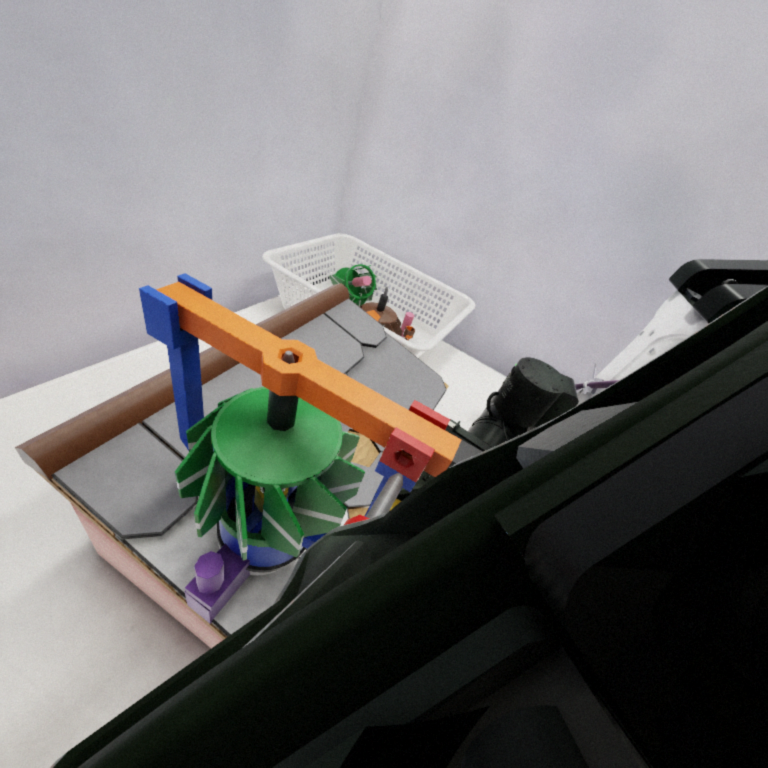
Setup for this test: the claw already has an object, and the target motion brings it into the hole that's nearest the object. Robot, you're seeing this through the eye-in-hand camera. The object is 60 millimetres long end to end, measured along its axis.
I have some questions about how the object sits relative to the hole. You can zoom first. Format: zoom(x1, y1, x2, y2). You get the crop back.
zoom(340, 430, 470, 560)
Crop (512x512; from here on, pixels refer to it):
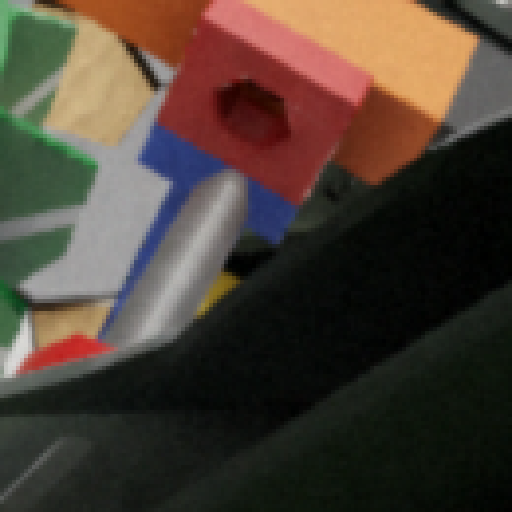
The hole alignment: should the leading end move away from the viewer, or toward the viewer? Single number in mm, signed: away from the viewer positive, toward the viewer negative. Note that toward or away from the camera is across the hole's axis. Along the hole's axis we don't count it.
-3.0
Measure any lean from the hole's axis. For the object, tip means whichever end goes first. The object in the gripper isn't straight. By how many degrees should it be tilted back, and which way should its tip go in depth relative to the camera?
11.3°, tip toward the camera
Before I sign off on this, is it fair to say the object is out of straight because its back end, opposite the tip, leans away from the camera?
No
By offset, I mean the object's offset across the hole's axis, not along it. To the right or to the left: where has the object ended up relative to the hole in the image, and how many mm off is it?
To the right, 1.9 mm
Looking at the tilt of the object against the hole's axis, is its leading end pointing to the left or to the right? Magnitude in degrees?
Left, 0.1°
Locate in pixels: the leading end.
(233, 182)
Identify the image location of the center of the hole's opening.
(251, 113)
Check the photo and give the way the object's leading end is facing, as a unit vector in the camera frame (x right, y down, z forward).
[0.36, -0.36, 0.86]
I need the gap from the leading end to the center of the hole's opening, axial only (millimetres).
6.4 mm
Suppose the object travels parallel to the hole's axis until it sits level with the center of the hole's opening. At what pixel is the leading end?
(257, 140)
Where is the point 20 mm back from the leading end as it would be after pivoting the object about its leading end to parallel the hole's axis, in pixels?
(144, 335)
